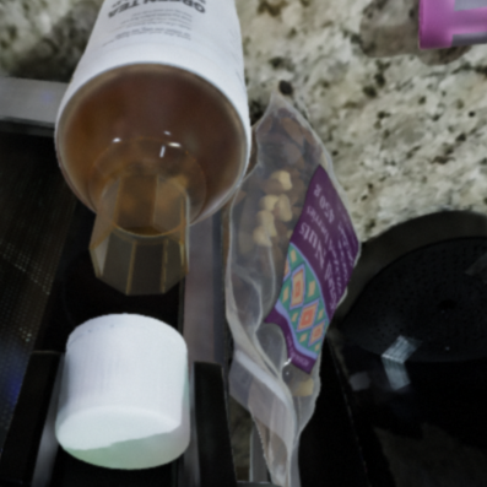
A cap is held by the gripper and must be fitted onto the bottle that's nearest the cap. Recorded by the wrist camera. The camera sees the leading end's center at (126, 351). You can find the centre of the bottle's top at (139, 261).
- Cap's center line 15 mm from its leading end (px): (121, 404)
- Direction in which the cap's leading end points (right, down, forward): [0.05, -0.75, 0.66]
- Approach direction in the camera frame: [0.07, -0.69, 0.72]
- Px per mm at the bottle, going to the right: 4.0
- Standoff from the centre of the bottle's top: 1.64 cm
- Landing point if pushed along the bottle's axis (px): (132, 304)

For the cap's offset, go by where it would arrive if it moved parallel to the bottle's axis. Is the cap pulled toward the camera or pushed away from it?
pushed

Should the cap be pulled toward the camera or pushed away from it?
pulled

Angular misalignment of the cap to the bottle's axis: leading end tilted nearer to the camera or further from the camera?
Nearer
